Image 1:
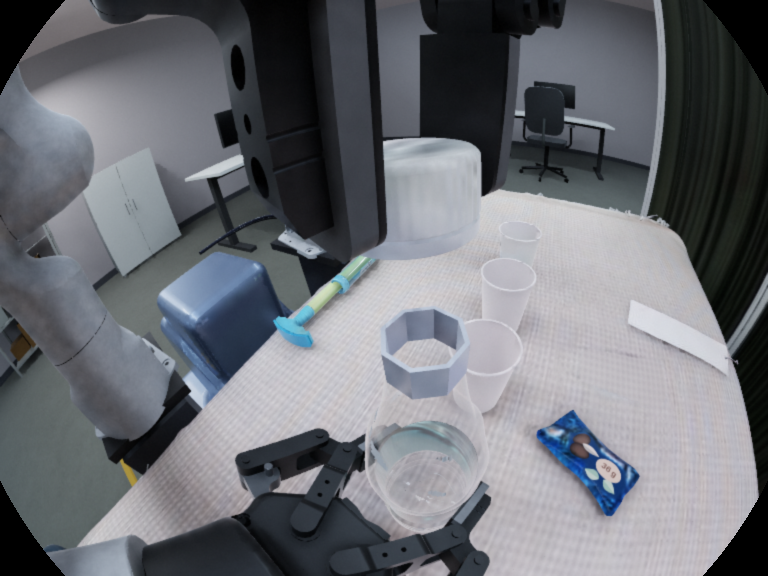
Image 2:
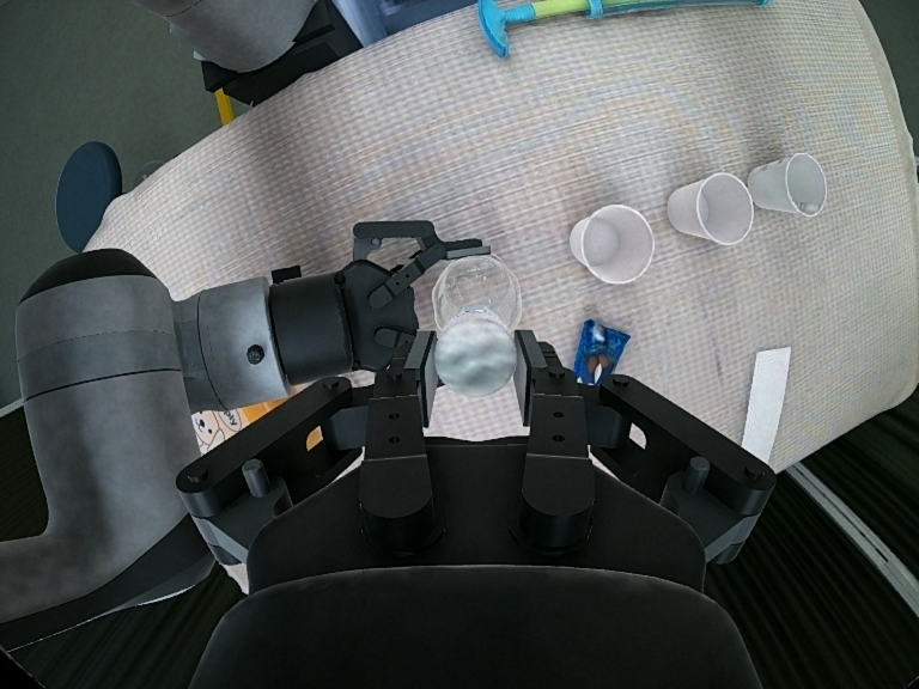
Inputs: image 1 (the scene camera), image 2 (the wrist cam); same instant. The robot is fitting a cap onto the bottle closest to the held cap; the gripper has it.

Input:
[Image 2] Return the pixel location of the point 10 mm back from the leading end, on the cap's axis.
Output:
[475, 355]

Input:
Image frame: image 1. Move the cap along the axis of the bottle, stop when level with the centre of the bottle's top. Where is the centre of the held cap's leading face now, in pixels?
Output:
[416, 331]

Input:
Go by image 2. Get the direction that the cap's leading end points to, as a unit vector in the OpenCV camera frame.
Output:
[0.04, -0.25, 0.97]

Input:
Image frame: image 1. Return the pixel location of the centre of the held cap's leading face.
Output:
[407, 224]

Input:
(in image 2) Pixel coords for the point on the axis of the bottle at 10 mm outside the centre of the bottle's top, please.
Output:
[476, 339]

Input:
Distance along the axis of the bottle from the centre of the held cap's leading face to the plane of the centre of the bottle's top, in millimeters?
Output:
33 mm

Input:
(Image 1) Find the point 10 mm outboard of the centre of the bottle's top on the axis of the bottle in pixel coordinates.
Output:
[422, 309]

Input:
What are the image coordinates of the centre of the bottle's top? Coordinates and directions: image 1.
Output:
[423, 335]

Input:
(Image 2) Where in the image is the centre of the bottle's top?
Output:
[476, 334]

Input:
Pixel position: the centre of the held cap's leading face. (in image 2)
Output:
[475, 348]

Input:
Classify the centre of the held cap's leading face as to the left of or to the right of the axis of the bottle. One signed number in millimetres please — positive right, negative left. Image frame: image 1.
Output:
-2

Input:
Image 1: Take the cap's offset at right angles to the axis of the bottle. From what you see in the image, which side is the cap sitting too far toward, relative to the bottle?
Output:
The left

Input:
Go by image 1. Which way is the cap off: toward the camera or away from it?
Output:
Away from the camera, 2 mm.

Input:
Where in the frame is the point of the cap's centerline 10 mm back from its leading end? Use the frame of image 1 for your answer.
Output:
[403, 180]

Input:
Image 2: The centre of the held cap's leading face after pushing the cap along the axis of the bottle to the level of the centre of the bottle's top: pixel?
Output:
[476, 329]
